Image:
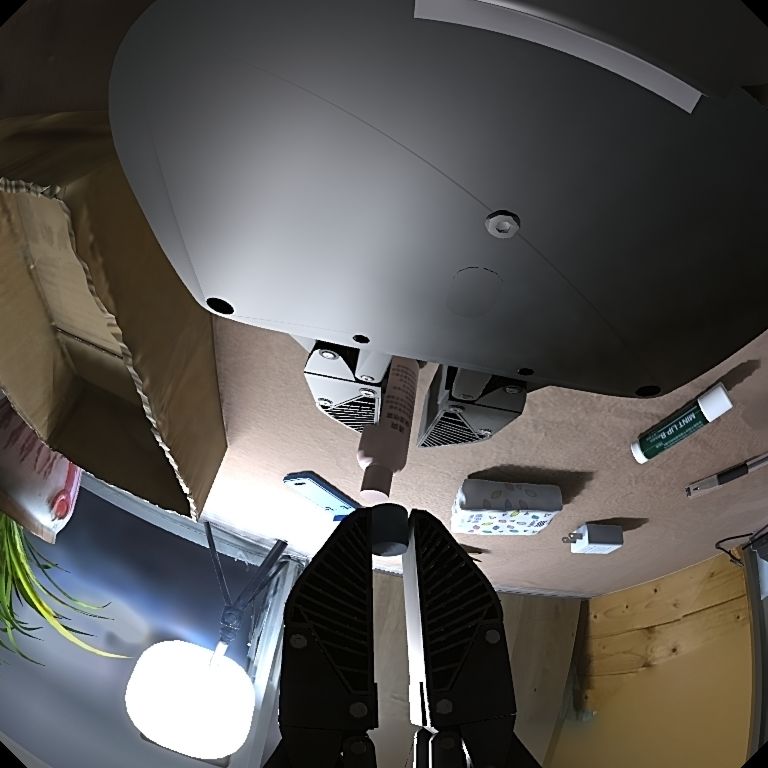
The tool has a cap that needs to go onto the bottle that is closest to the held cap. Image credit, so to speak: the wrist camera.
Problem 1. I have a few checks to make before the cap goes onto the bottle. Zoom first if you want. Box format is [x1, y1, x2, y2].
[320, 440, 430, 550]
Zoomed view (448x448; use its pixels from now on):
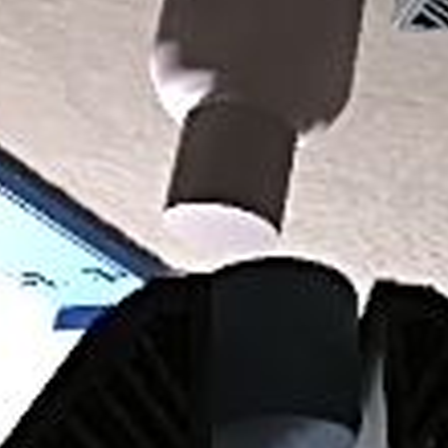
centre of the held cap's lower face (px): (273, 294)
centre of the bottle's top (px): (220, 229)
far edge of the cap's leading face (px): (266, 333)
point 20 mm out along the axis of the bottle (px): (182, 425)
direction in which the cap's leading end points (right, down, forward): [-0.03, -0.65, 0.76]
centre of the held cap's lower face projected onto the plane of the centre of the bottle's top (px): (286, 214)

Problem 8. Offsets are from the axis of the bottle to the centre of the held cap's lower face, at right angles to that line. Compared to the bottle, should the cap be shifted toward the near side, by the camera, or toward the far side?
Toward the far side, 6 mm.

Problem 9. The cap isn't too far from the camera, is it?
No, it isn't.

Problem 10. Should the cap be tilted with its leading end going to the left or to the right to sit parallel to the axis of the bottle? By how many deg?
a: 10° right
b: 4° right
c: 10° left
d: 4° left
a

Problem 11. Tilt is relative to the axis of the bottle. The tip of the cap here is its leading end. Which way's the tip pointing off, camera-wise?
Away from the camera.
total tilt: 13°
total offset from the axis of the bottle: 9 mm
